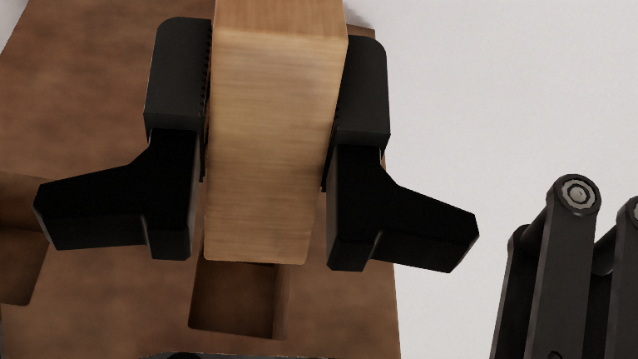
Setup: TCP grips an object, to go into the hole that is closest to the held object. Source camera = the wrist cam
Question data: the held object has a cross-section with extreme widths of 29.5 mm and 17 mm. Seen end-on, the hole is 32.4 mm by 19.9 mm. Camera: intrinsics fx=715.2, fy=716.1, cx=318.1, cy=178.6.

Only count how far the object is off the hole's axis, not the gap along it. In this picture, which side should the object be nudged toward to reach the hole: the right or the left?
It should be nudged toward the right.
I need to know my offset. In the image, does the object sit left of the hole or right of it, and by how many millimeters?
Left of it, 1.2 mm
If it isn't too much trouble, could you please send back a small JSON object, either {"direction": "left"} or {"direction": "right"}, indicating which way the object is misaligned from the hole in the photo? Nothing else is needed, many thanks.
{"direction": "left"}
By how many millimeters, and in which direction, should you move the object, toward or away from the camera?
5.2 mm away from the camera
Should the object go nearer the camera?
No
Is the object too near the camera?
Yes
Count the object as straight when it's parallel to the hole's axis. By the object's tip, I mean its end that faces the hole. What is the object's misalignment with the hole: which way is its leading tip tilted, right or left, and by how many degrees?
Right, 6 degrees
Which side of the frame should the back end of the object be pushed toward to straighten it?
Right
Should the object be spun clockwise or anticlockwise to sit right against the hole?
clockwise
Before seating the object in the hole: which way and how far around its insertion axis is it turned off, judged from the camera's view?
counterclockwise 3°
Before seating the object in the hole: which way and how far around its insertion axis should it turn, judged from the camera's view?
clockwise 3°
